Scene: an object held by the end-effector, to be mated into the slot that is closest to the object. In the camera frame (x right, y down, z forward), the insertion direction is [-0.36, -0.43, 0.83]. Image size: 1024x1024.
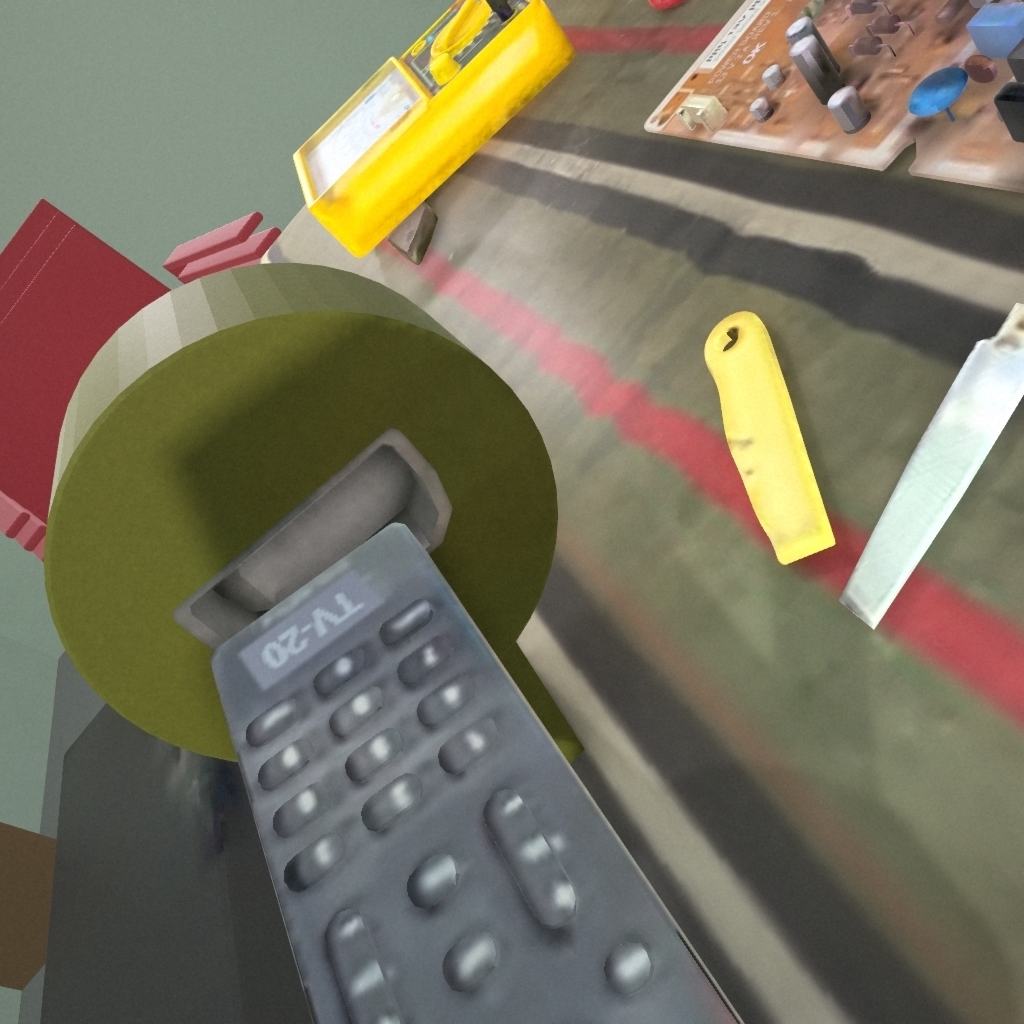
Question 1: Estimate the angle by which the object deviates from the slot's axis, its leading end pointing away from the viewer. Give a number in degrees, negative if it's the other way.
-9

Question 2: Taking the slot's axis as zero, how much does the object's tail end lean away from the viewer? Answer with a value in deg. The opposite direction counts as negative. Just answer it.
+9

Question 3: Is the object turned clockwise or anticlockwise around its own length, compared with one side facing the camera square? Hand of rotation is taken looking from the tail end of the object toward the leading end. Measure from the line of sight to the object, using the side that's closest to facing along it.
anticlockwise

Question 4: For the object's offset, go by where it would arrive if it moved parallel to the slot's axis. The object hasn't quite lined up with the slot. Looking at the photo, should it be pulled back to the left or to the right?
It should be pulled back to the right.

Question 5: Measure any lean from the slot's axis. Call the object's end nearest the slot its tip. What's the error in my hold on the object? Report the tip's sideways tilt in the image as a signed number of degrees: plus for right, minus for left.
-3°

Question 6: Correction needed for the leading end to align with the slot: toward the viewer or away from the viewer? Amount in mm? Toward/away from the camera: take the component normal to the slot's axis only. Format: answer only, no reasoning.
toward, 8 mm

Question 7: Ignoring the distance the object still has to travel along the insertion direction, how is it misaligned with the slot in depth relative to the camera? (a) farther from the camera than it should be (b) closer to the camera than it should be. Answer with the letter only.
a

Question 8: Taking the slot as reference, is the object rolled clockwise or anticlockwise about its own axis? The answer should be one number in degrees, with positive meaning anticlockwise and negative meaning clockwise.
-5

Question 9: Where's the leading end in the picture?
(330, 612)

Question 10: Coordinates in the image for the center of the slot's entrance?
(327, 563)

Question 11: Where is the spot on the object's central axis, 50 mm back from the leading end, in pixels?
(427, 819)

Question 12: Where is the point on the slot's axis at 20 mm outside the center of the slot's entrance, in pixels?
(350, 618)

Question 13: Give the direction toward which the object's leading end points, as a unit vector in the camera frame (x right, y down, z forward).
[-0.44, -0.53, 0.72]

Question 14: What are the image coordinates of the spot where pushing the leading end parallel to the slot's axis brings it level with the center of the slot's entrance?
(325, 600)
